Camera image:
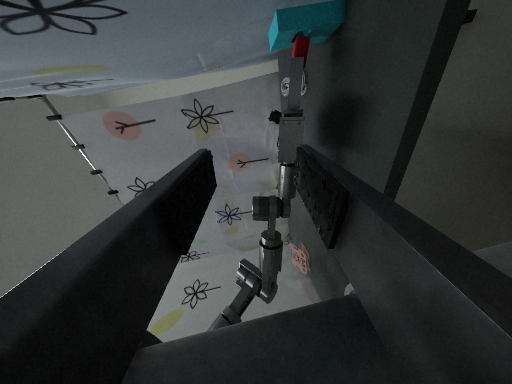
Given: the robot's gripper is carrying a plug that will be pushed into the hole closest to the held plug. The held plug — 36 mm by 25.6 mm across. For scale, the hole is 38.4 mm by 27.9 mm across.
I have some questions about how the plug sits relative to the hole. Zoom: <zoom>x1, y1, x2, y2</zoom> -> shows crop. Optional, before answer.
<zoom>250, 0, 350, 100</zoom>
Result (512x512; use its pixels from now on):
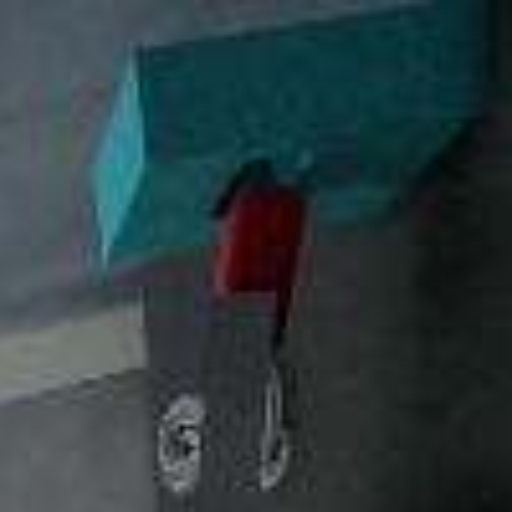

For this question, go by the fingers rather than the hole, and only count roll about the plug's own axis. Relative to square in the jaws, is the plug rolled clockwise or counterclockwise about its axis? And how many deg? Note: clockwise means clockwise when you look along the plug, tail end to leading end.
Clockwise, 12°

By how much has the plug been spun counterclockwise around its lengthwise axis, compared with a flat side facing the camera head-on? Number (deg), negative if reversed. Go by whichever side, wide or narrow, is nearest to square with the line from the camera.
-10

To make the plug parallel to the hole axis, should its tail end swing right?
Yes

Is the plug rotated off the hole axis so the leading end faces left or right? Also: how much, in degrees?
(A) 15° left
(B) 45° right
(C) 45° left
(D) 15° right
D

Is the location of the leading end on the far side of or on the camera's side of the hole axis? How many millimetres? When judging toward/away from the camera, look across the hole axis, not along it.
Can't tell exactly from this view: probably between 12 mm to the camera's side and 6 mm to the far side. A closer look or another angle would help.

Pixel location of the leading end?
[265, 206]

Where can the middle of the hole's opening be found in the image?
[258, 186]

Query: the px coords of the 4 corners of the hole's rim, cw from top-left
[241, 162], [318, 149], [274, 208], [206, 220]

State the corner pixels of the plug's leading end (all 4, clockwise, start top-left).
[242, 178], [312, 186], [285, 230], [221, 223]

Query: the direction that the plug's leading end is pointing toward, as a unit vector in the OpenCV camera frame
[0.08, -0.91, -0.41]

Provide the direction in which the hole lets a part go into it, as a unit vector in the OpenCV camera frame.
[-0.18, -0.92, -0.36]

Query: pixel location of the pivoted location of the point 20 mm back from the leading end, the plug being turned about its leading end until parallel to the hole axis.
[269, 271]

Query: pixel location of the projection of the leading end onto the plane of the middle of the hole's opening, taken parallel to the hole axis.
[263, 184]
